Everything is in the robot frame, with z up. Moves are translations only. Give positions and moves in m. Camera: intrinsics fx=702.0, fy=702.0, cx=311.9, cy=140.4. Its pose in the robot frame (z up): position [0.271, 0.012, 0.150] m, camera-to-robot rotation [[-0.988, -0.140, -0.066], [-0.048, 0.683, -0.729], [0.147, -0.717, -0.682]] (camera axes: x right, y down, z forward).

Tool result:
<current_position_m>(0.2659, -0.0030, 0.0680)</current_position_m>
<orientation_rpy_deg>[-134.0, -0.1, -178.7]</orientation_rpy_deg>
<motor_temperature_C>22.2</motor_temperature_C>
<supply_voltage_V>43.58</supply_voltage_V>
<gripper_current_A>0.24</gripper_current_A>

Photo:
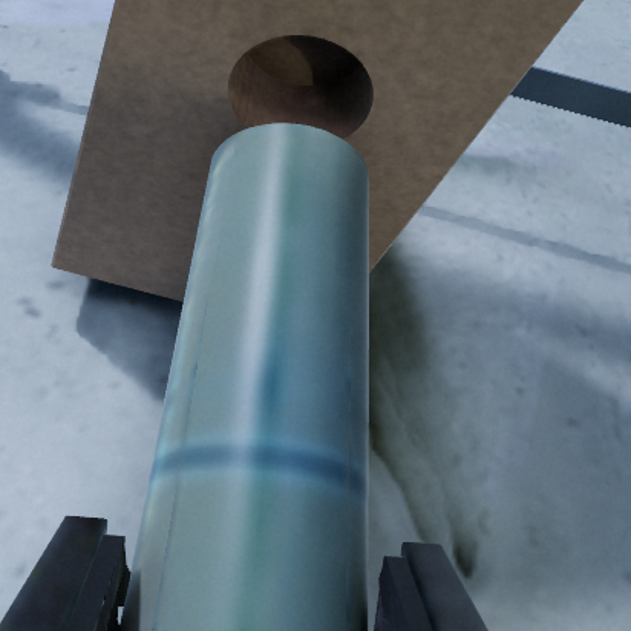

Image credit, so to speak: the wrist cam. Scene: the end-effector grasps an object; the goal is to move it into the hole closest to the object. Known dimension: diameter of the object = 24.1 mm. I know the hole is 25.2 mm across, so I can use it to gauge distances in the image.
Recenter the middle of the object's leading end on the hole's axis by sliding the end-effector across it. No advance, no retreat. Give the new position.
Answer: (0.2654, -0.0030, 0.0678)

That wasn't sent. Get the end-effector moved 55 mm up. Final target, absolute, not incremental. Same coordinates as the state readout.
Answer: (0.2659, -0.0030, 0.1230)
